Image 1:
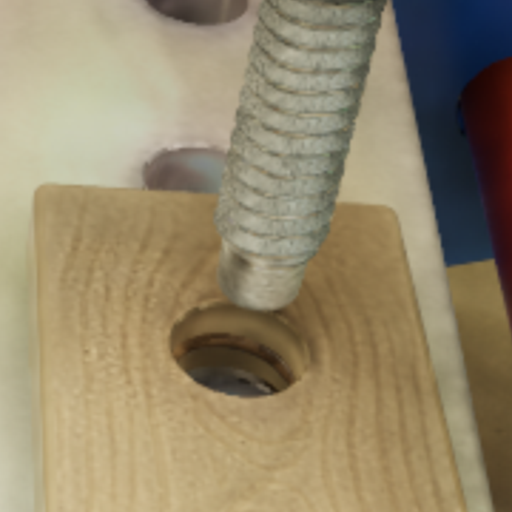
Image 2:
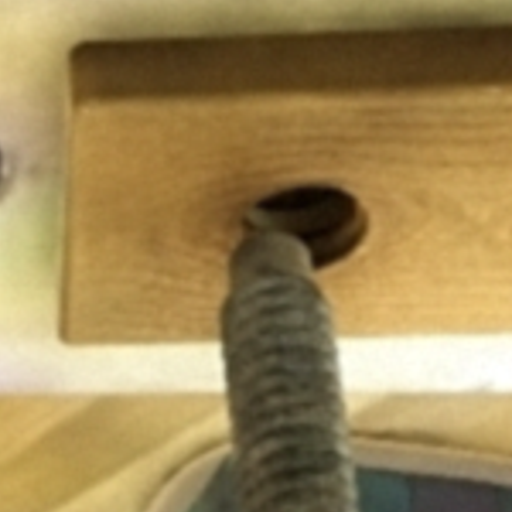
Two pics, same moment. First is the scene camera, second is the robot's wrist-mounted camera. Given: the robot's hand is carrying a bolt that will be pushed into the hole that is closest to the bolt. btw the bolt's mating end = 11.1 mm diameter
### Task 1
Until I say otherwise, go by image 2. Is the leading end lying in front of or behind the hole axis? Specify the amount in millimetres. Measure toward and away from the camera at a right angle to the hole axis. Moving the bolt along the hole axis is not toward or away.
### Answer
In front, 2.4 mm
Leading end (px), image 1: (256, 287)
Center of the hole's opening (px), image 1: (239, 348)
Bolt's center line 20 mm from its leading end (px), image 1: (293, 127)
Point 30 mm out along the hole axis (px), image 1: (291, 107)
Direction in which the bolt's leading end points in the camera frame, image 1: [-0.20, 0.81, 0.55]
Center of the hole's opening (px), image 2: (302, 231)
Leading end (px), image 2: (267, 255)
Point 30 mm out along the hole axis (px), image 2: (336, 466)
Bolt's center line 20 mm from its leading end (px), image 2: (285, 410)
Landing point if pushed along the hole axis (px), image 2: (263, 223)
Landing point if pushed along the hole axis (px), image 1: (249, 320)
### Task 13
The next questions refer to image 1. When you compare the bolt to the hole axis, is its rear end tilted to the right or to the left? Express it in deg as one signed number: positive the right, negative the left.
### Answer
1
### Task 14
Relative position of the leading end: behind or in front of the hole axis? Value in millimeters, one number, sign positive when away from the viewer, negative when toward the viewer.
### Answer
4.5
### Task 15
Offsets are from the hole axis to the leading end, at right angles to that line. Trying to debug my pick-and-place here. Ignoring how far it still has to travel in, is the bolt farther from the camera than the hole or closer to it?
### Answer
Farther
